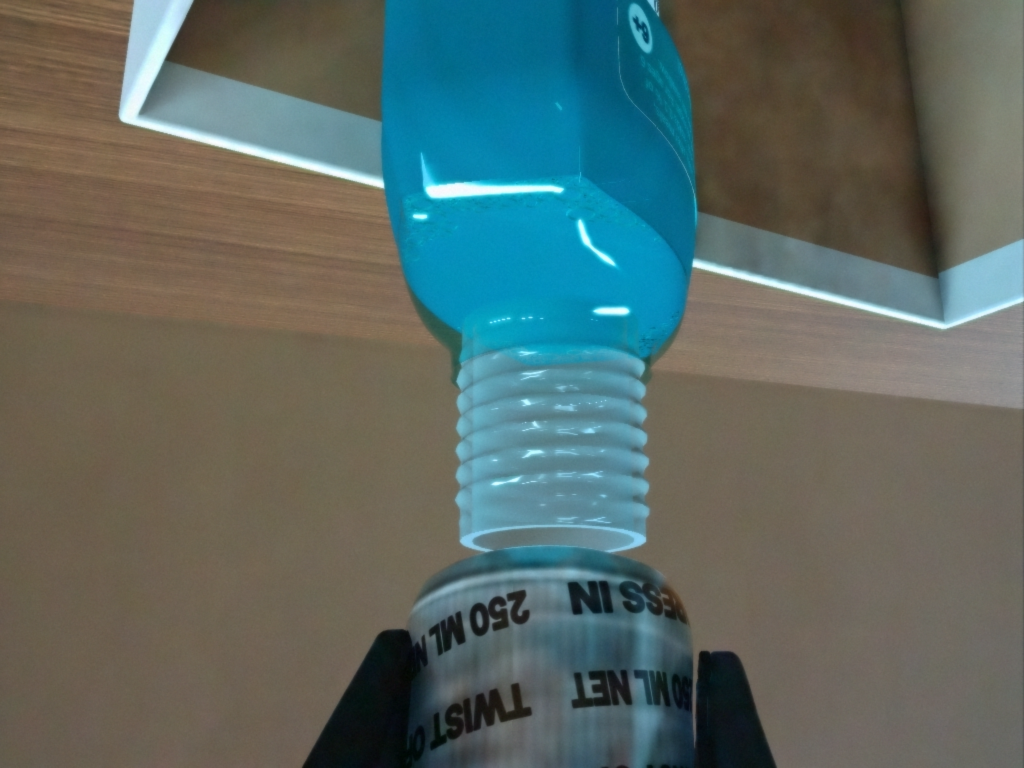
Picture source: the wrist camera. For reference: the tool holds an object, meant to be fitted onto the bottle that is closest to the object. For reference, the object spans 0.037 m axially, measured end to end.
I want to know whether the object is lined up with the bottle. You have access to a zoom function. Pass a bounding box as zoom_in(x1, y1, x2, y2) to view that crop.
zoom_in(340, 358, 750, 768)
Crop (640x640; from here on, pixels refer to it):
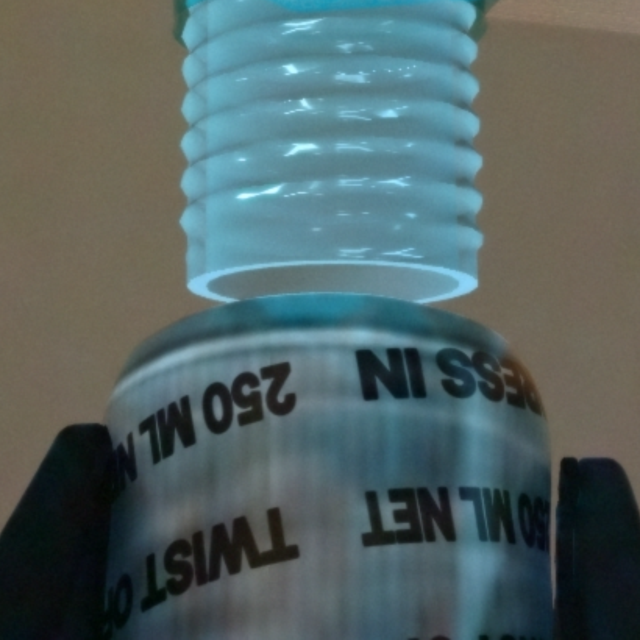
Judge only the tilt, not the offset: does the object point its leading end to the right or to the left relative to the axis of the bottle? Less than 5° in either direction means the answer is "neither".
neither
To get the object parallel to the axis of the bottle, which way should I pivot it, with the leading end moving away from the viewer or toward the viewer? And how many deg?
Toward, 16°
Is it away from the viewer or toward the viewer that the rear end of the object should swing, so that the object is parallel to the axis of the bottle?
Away
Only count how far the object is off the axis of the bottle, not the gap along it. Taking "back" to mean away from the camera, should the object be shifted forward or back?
back
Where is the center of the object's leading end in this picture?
(324, 375)
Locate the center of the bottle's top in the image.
(332, 286)
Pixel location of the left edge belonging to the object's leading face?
(117, 376)
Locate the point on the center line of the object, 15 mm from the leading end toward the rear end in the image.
(325, 573)
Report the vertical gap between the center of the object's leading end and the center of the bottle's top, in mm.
8.0 mm
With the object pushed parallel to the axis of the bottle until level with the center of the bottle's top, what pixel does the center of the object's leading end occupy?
(322, 270)
